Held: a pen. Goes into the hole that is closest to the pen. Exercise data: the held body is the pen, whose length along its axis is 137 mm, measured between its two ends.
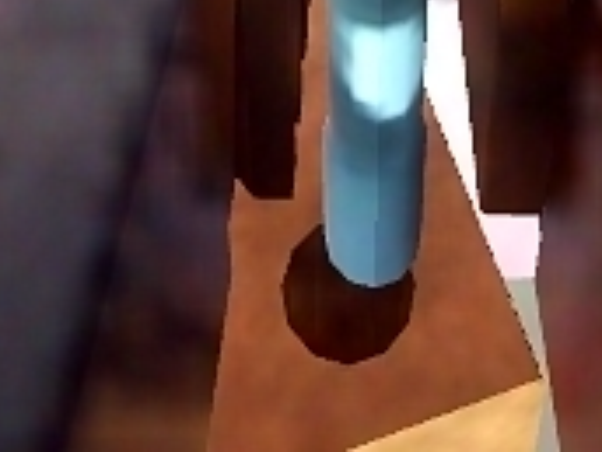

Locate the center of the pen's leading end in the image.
(372, 240)
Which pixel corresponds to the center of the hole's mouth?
(348, 285)
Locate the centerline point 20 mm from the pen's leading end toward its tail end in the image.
(375, 123)
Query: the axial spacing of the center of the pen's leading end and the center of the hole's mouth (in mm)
12.1
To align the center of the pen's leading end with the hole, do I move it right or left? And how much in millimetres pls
2.7 mm left
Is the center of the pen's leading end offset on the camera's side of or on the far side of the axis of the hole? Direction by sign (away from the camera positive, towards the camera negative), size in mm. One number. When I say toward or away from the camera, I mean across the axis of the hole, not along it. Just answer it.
-2.3
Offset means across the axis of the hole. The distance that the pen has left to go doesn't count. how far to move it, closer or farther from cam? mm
farther, 2.3 mm
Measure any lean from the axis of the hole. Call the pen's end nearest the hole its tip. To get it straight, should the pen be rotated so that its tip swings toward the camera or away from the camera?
Toward the camera
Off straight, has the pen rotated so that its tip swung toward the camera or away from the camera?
Away from the camera
